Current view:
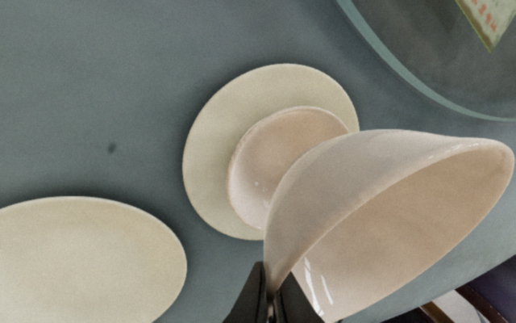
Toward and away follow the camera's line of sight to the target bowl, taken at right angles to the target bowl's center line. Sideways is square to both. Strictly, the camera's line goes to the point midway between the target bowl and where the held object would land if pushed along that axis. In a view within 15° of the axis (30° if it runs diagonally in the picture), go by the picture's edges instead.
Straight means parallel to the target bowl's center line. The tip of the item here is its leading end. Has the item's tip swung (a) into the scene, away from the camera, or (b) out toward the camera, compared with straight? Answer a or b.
b

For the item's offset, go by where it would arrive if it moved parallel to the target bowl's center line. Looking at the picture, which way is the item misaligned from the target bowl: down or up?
Up

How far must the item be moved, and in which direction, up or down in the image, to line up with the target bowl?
10.8 mm down

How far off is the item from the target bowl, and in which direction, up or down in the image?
10.8 mm up

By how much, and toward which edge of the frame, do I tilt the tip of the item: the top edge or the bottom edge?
7° toward the bottom edge

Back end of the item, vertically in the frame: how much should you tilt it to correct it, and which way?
7°, up

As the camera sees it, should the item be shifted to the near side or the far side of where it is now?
the far side

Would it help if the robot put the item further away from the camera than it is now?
Yes

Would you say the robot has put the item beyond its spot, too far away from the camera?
No
